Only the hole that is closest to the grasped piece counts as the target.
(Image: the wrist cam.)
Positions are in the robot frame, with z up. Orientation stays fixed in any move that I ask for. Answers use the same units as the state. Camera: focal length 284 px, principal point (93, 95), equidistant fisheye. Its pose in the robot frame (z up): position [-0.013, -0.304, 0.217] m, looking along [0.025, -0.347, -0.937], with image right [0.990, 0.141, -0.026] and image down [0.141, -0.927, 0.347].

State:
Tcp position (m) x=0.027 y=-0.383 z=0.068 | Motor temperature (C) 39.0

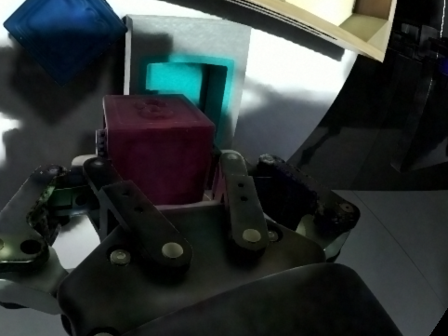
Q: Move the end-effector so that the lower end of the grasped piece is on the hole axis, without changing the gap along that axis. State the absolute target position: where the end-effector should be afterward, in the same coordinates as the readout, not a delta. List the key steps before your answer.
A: Now at x=0.027 y=-0.383 z=0.068
Move by x=0.027 y=0.020 z=0.000
x: 0.027 + 0.027 = 0.054
y: -0.383 + 0.020 = -0.363
z: 0.068 + 0.000 = 0.068
So: x=0.054 y=-0.363 z=0.068

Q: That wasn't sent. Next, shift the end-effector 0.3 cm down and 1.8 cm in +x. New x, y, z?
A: x=0.045 y=-0.383 z=0.065
